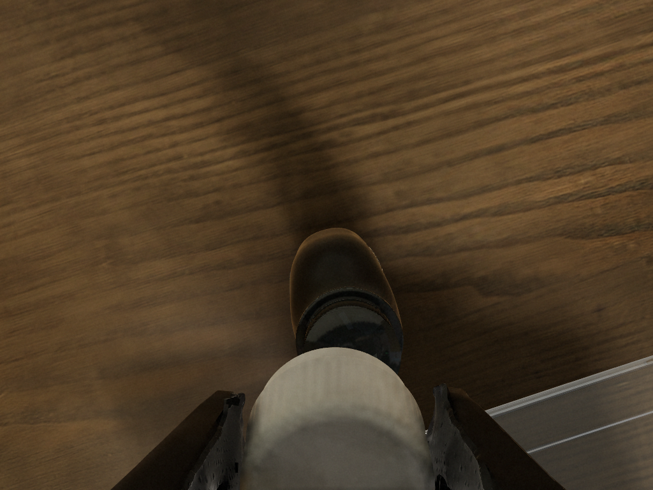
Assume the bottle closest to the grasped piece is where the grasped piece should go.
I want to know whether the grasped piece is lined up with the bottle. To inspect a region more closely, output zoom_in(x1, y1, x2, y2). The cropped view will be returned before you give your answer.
zoom_in(230, 210, 510, 490)
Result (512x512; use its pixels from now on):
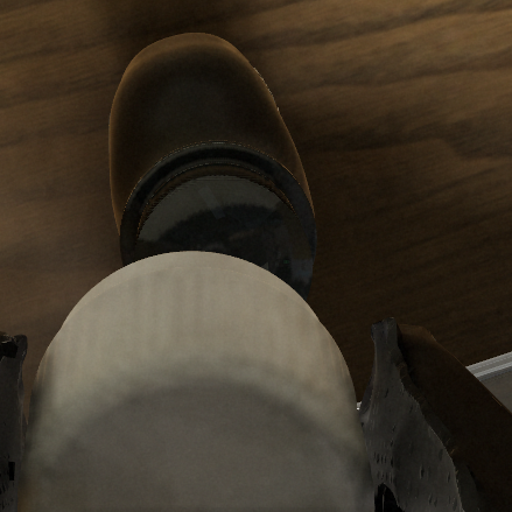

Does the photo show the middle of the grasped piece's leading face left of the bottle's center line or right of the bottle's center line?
left

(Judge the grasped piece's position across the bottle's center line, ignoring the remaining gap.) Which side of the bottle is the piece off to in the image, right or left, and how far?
Left, 4.7 mm

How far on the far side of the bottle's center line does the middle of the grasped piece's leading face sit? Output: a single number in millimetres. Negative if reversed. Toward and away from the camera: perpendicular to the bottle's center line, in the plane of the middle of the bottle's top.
1.6

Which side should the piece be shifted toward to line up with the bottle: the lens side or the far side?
the lens side

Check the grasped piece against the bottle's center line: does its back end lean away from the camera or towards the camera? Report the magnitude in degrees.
8° away

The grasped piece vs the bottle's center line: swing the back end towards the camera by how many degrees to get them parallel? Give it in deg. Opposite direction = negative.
8

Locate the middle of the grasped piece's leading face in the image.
[191, 383]

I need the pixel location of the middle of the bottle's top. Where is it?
[222, 269]

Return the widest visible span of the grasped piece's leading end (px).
287

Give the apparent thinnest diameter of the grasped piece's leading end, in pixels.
259

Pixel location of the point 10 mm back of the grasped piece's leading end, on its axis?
[194, 441]

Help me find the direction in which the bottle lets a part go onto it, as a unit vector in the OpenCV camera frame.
[0.00, -0.08, 1.00]

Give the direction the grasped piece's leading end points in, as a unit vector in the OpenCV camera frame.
[0.00, -0.22, 0.98]

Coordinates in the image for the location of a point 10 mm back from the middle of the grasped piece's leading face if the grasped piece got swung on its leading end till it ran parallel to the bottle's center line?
[193, 427]

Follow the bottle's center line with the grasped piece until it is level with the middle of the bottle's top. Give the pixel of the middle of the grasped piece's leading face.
[188, 284]
